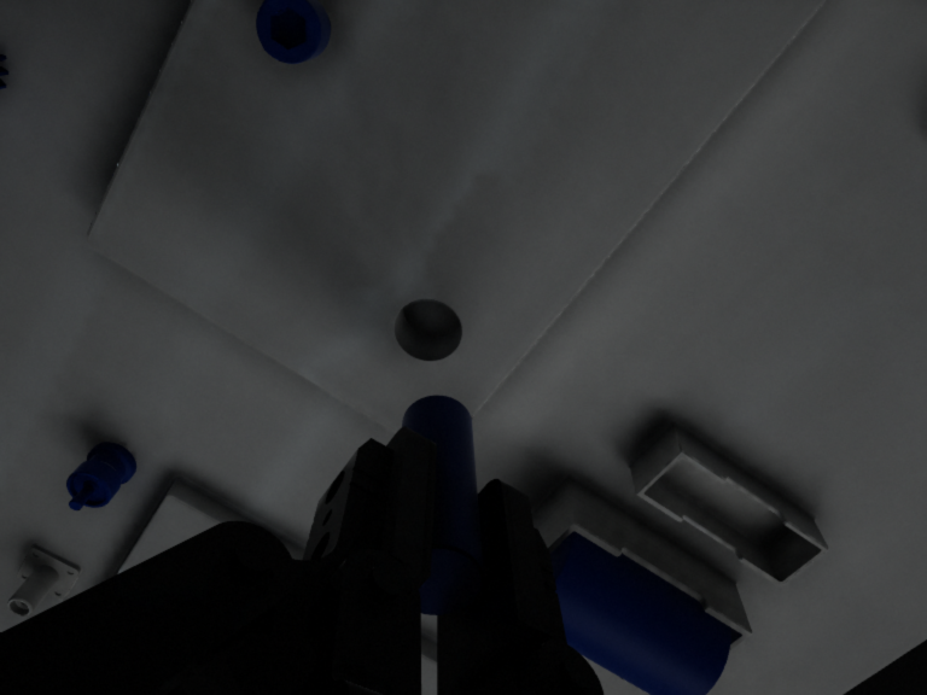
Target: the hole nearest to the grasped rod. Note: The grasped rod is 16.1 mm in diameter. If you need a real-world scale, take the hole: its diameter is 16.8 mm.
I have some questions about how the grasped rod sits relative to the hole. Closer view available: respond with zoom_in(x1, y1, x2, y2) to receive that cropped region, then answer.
zoom_in(130, 210, 600, 680)
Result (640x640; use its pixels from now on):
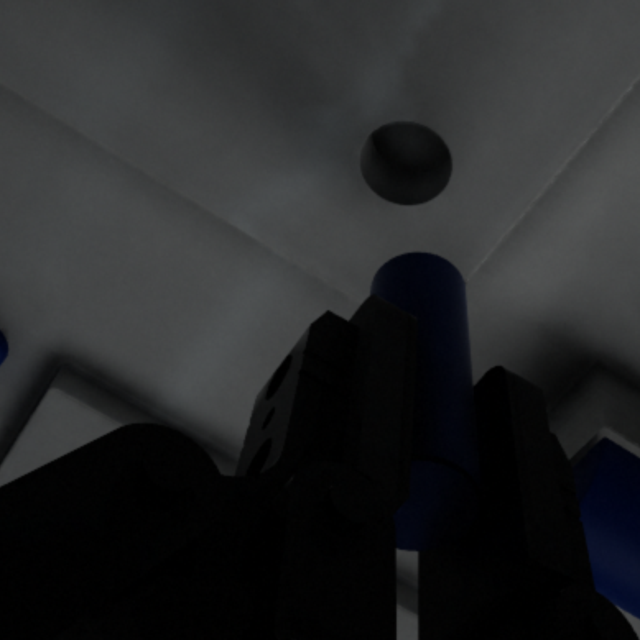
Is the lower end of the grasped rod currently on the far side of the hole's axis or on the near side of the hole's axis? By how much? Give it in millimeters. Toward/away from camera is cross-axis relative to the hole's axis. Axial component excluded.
Far side, 12.3 mm
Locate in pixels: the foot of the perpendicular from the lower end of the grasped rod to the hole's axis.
(389, 219)
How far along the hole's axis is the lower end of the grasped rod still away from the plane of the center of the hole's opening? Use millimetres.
21.3 mm
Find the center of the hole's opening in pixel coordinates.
(405, 164)
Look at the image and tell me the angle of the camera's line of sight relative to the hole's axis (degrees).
26°
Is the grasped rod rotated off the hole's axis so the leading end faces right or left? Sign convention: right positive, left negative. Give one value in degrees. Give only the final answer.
-6
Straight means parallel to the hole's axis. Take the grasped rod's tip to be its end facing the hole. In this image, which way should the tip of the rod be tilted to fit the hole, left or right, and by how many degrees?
Right, 6 degrees
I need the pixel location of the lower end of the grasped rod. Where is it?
(418, 291)
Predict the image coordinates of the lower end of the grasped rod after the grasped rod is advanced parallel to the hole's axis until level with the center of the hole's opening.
(431, 230)
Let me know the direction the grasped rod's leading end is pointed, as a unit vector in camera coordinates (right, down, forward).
[-0.03, -0.45, 0.89]
